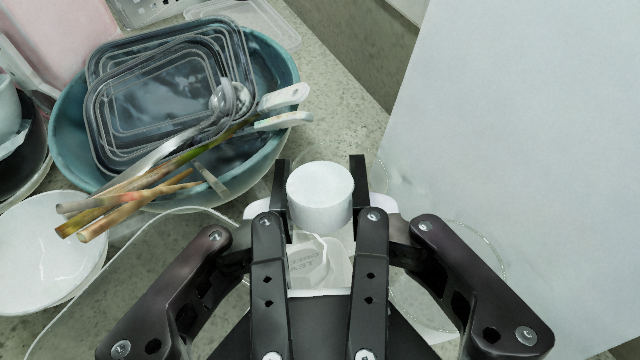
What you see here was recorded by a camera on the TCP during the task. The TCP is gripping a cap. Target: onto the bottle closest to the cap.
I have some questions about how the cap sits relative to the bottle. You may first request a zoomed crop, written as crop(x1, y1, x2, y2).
crop(230, 110, 410, 290)
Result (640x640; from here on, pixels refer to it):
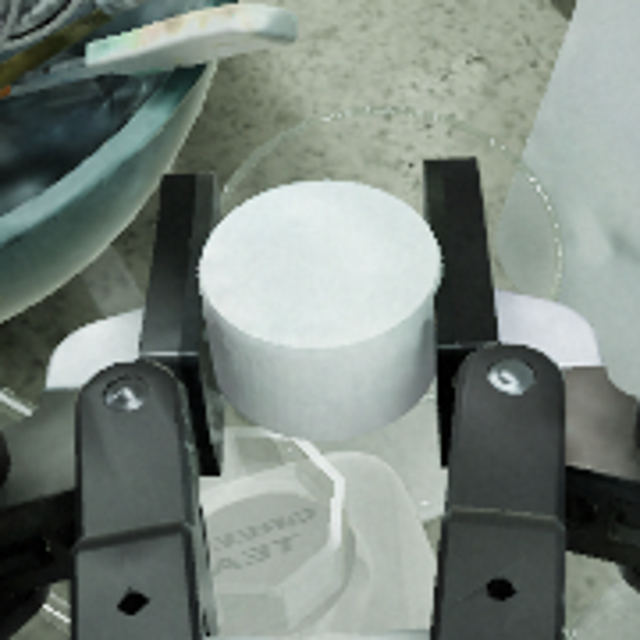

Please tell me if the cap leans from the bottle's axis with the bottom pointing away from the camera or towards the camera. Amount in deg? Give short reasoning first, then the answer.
If it were straight, the cap would be seen about 30° from end-on
It's seen about 42° from end-on
Its top leans 42 - 30 = 12° away from the camera, so its bottom points towards the camera
Answer: Towards, 12°

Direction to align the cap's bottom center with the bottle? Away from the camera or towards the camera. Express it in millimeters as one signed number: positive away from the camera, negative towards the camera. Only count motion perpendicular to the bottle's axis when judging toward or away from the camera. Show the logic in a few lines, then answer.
Bottom at (326, 349), bottle at (253, 507)
Gap along the axis ≈ 11.2 mm
Pushed straight on, it lands at (329, 390)
Its miss has a component of 104.2 px away from the camera
Scale that way ≈ 6.73 px/mm
Offset = 104.2 / 6.73 = 15.5 mm
Answer: -15.5

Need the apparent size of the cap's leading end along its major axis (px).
231 px

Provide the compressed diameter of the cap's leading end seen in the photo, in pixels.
173 px

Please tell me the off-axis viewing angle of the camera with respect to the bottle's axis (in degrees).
24°

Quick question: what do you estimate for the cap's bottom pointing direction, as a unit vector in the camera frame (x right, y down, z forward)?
[0.05, 0.72, 0.69]
